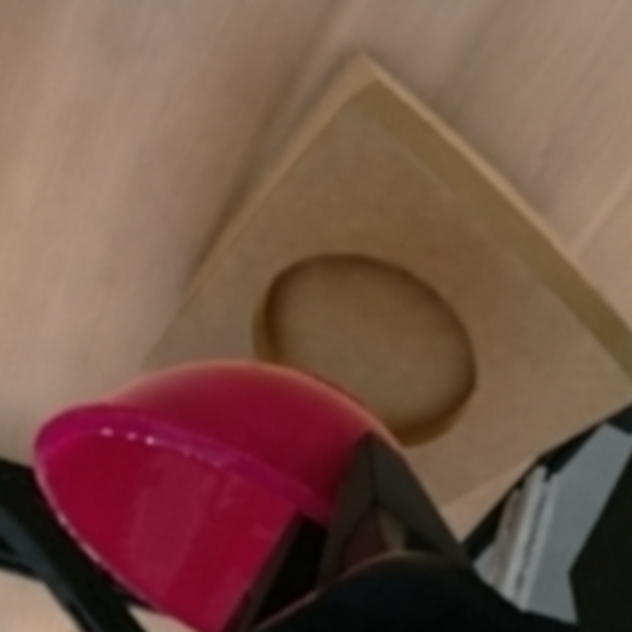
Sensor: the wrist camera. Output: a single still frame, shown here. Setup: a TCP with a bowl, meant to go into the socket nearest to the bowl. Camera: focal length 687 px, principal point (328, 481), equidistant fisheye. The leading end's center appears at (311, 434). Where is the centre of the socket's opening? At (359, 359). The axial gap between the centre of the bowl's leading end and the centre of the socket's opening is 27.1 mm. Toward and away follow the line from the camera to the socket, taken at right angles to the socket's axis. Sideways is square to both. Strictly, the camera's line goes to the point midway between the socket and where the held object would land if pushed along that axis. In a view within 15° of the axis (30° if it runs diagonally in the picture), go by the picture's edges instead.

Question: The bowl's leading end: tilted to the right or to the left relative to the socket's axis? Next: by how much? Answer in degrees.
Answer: Right, 1°
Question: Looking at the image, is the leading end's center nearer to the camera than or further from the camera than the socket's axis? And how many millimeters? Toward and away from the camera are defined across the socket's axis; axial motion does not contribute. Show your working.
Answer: Leading end at (311, 434), socket at (359, 359)
Gap along the axis ≈ 27.1 mm
Pushed straight in, it lands at (343, 378)
Its miss has a component of 24.3 px further from the camera
Scale that way ≈ 2.46 px/mm
Offset = 24.3 / 2.46 = 9.9 mm
So: Further, 9.9 mm
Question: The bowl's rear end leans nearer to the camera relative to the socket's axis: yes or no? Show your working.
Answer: Leading end at (311, 434)
50 mm back along its center line: (227, 578)
If it were straight, that would be at (235, 567)
The difference has a component of 14.6 px further from the camera
At about 1.99 px/mm, that's 14.6 / 1.99 = 7.3 mm
Its rear end leans asin(7.3 / 50) = 8° that way, so its leading end points nearer to the camera
So: No
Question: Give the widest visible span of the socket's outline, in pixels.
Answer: 237 px
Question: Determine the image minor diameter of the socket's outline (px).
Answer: 182 px
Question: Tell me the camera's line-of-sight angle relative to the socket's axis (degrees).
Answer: 40°
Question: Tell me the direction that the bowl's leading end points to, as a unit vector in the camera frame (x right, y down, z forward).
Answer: [0.41, -0.75, 0.52]
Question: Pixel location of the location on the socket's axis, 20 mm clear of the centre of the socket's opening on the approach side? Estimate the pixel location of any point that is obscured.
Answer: (336, 399)
